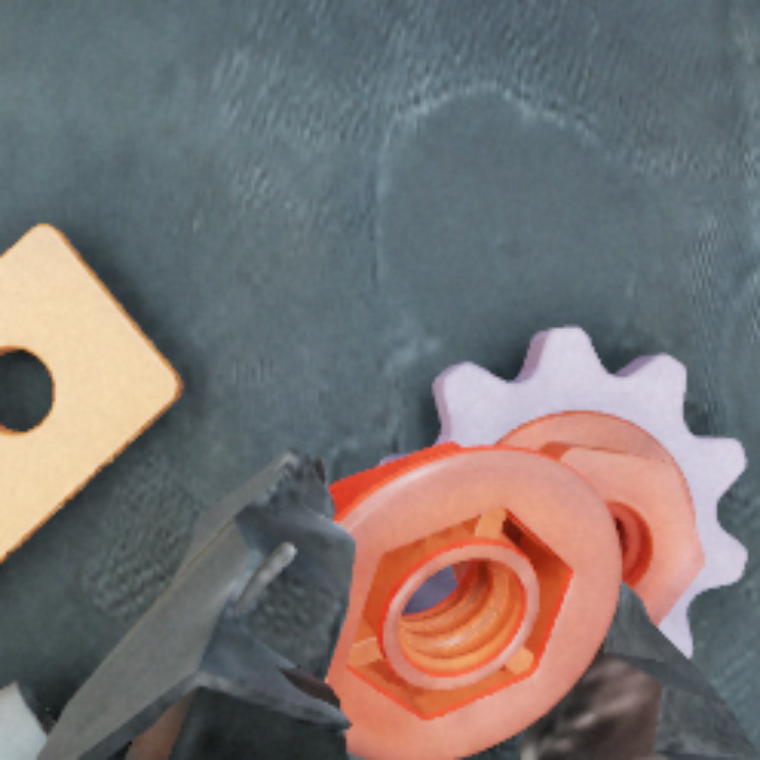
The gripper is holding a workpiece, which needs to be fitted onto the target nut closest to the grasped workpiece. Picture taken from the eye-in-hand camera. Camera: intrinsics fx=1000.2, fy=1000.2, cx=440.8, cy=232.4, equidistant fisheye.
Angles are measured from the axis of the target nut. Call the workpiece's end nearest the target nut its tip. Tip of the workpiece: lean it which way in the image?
Right

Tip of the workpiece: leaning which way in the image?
Left

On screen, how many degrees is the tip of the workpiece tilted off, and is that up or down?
18.7°, up

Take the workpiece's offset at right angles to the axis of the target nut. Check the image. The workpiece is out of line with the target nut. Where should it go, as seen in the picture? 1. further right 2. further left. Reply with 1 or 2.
1

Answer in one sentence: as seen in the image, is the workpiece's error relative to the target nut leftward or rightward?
Its error is leftward.

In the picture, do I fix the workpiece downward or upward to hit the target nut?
Fix it downward in the picture.

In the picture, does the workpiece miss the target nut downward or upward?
It misses upward in the picture.

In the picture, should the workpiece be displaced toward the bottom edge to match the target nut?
Yes
